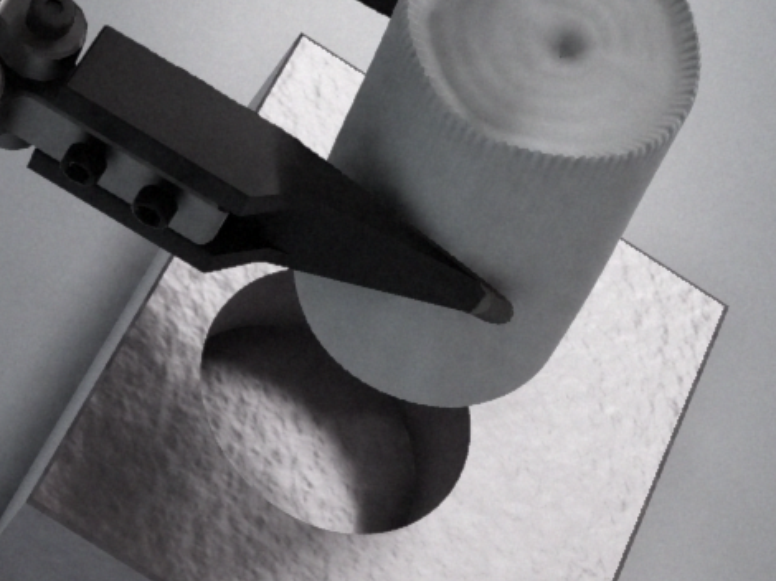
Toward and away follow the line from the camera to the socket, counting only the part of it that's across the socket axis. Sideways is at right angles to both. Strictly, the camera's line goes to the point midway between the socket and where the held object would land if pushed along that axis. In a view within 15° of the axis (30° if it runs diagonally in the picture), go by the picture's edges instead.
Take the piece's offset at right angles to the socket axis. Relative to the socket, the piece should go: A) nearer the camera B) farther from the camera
A
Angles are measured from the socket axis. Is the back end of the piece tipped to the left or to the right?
left
